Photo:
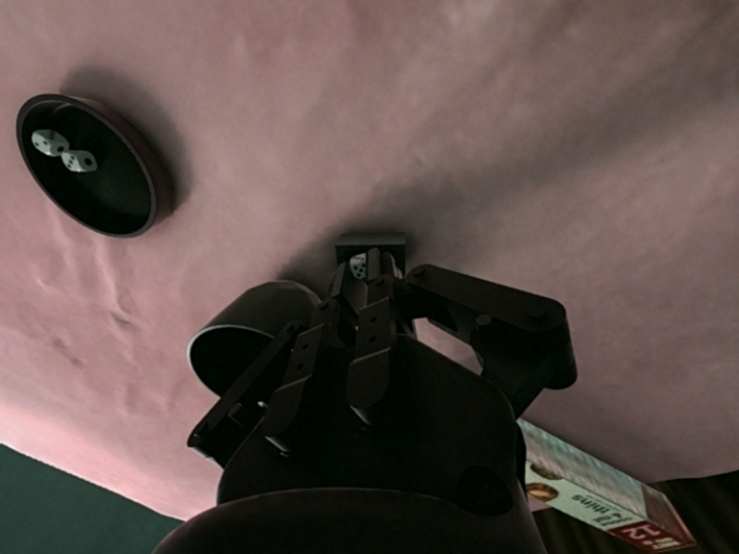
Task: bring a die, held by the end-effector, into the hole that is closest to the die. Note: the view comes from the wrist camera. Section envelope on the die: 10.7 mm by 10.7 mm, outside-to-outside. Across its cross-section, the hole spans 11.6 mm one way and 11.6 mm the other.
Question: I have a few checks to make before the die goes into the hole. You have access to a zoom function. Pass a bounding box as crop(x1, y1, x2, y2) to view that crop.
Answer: crop(310, 220, 410, 320)
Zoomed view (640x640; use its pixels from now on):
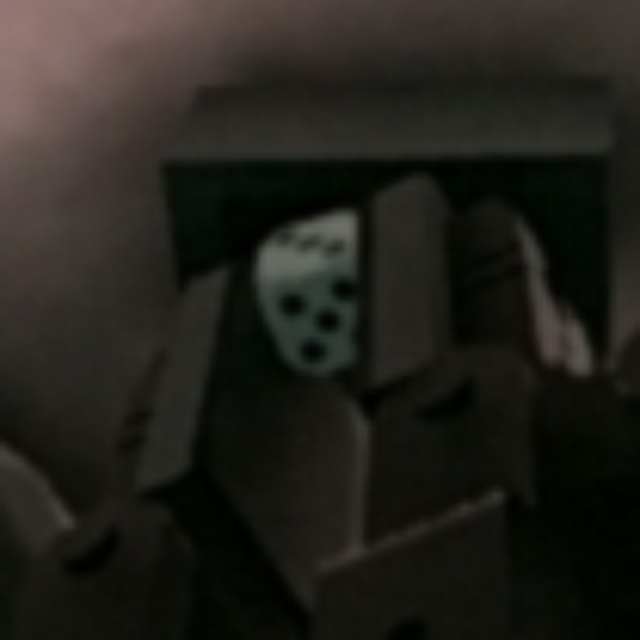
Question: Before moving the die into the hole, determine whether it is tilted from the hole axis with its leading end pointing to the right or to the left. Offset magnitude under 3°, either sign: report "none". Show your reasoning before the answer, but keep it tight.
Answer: Leading end at [331, 264]
10 mm back along its center line: [328, 317]
If it were straight, that would be at [315, 315]
The difference has a component of 12.5 px to the right
At about 11.13 px/mm, that's 12.5 / 11.13 = 1.1 mm
Its back end leans asin(1.1 / 10) = 6° that way, so its leading end points to the left
Answer: left
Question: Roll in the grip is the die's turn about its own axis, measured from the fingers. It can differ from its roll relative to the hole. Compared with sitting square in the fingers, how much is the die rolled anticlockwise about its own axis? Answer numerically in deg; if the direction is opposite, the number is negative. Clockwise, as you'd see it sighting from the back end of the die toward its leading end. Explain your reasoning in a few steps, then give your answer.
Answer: Across its leading end, its midline runs from [279, 280] to [385, 248]
Square in the fingers, that would run from [282, 287] to [381, 241]
So it's rolled about 8° clockwise
Answer: -8
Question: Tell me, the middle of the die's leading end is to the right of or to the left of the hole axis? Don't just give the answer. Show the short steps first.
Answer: Leading end at [331, 264], hole at [296, 258]
Gap along the axis ≈ 3.9 mm
Pushed straight in, it lands at [337, 246]
Its miss has a component of 34.9 px to the right
Scale that way ≈ 10.3 px/mm
Offset = 34.9 / 10.3 = 3.4 mm
Answer: right
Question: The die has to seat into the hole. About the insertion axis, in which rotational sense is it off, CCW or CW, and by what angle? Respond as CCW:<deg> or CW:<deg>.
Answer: CCW:15
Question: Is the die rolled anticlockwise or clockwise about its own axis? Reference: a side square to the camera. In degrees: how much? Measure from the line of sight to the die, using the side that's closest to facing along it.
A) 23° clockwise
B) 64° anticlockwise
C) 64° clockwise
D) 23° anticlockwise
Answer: D
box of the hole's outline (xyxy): [231, 203, 360, 311]
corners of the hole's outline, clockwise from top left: [231, 205], [350, 203], [360, 310], [244, 311]
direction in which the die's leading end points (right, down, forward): [0.01, -0.52, 0.85]
